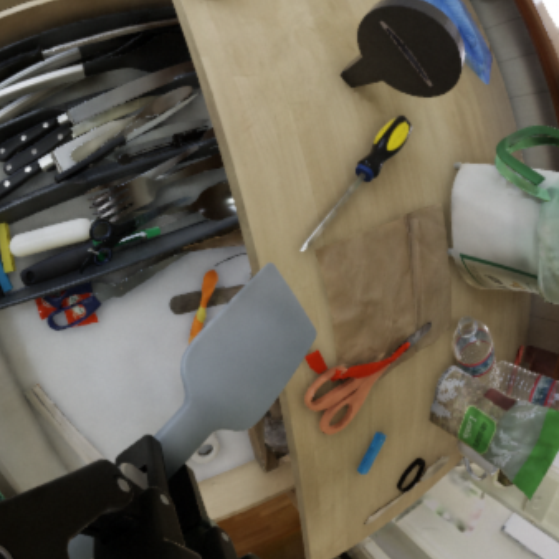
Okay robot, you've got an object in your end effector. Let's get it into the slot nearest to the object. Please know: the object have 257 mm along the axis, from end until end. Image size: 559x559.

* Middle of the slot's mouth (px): (408, 54)
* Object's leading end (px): (296, 298)
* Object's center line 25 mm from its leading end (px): (271, 331)
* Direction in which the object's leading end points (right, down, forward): [0.64, -0.66, 0.39]
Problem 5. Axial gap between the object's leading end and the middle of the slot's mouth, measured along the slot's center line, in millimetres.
Can't tell exactly at this size: about 208 to 240 mm. A closer look would settle it.
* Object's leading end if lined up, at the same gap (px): (275, 284)
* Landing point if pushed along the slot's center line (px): (422, 62)
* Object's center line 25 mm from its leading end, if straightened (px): (271, 337)
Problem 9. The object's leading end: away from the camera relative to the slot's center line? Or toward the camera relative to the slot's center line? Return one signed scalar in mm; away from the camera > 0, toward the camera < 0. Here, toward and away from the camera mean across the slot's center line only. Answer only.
0
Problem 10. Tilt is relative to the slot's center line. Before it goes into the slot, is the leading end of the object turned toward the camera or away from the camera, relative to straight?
away
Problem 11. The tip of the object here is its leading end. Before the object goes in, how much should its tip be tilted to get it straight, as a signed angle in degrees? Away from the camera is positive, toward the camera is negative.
-24°
